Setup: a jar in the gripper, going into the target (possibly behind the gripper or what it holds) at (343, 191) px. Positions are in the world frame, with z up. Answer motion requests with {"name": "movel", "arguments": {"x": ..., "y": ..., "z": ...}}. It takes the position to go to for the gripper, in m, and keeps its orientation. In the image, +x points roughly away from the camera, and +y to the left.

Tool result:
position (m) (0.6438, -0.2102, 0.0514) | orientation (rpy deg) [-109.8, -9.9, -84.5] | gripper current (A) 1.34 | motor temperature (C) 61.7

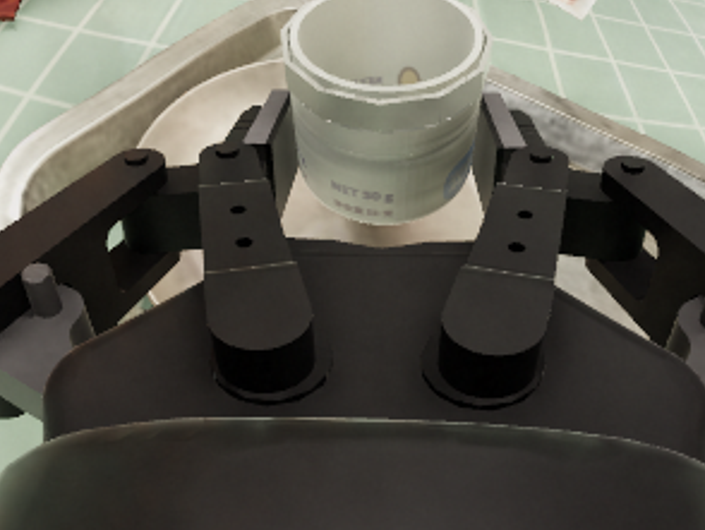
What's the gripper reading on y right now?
-0.2102
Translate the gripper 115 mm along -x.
{"name": "movel", "arguments": {"x": 0.5288, "y": -0.2102, "z": 0.0514}}
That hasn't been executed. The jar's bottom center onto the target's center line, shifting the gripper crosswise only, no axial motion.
{"name": "movel", "arguments": {"x": 0.6497, "y": -0.2002, "z": 0.0514}}
